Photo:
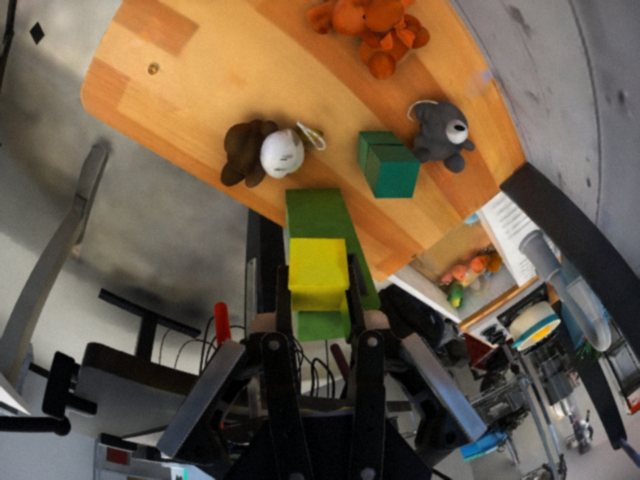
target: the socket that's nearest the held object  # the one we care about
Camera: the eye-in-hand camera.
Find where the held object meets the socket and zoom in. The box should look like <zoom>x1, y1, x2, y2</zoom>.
<zoom>240, 220, 450, 430</zoom>
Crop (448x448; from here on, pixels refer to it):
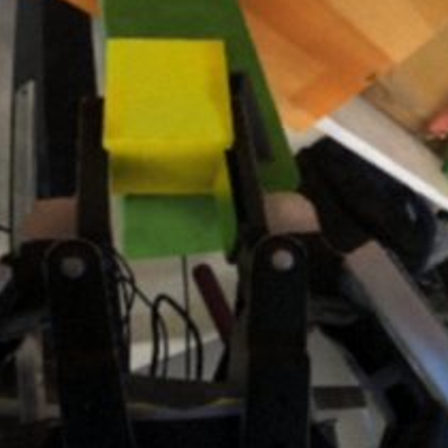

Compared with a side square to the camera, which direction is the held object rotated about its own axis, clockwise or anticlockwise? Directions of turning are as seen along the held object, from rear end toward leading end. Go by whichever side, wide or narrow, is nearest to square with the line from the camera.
Anticlockwise

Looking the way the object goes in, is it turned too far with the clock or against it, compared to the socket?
With it

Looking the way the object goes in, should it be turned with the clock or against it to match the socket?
Against it

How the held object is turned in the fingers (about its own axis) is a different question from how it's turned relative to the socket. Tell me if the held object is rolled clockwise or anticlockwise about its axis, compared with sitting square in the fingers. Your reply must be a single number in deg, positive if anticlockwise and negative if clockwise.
0

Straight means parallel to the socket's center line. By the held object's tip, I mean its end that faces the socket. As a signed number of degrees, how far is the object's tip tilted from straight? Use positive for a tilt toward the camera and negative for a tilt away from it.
-9°

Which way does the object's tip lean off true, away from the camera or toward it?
Away

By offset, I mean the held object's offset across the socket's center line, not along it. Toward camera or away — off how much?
15.6 mm toward the camera.

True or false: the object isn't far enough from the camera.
True
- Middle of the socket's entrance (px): (200, 118)
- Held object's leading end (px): (161, 146)
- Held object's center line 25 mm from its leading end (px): (166, 96)
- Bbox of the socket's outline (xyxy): [137, 73, 270, 170]
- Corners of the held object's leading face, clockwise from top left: (109, 101), (210, 102), (217, 193), (107, 194)
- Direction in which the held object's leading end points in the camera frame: [-0.06, 0.62, 0.78]
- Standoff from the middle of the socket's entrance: 4.5 mm
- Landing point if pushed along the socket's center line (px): (160, 155)
